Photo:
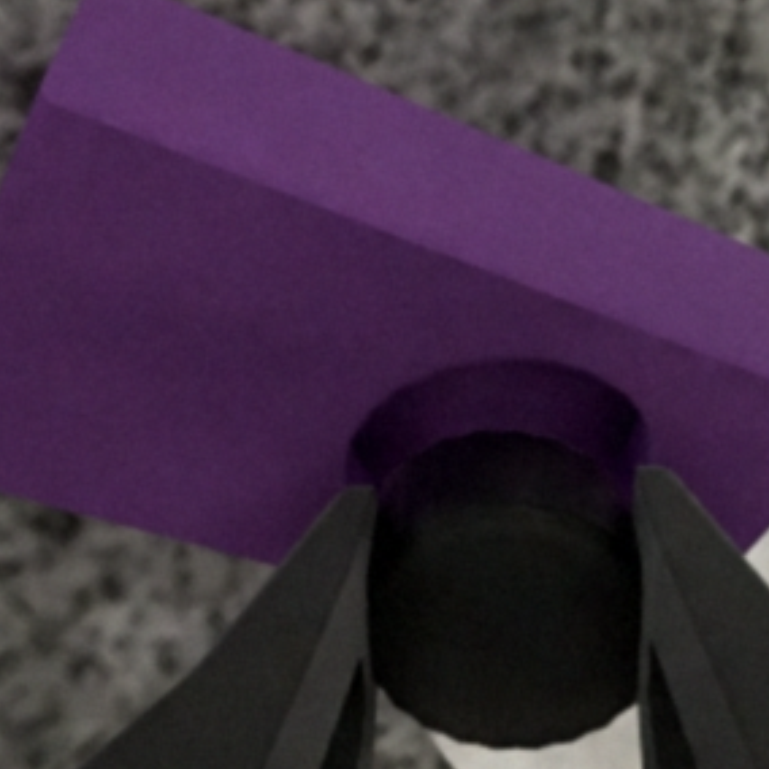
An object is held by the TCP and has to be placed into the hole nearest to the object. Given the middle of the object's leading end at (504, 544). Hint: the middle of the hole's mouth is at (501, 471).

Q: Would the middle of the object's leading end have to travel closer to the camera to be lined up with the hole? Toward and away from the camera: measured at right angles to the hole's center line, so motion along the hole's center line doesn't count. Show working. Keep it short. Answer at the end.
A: Leading end at (504, 544), hole at (501, 471)
Gap along the axis ≈ 7.7 mm
Pushed straight in, it lands at (496, 482)
Its miss has a component of 10.4 px farther from the camera
Scale that way ≈ 6.9 px/mm
Offset = 10.4 / 6.9 = 1.5 mm
=> yes

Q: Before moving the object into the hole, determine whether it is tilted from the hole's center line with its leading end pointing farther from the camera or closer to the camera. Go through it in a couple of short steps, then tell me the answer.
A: If it were straight, the object would be seen about 51° from end-on
It's seen about 37° from end-on
Its tail end leans 51 - 37 = 14° closer to the camera, so its leading end points farther from the camera
=> farther

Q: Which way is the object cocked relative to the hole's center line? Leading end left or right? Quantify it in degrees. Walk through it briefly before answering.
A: Leading end at (504, 544)
10 mm back along its center line: (505, 615)
If it were straight, that would be at (515, 634)
The difference has a component of 8.1 px left
At about 11.34 px/mm, that's 8.1 / 11.34 = 0.7 mm
Its tail end leans asin(0.7 / 10) = 4° that way, so its leading end points right
=> right, 4 degrees
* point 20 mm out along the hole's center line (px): (523, 645)
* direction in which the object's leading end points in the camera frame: [0.00, -0.34, 0.94]
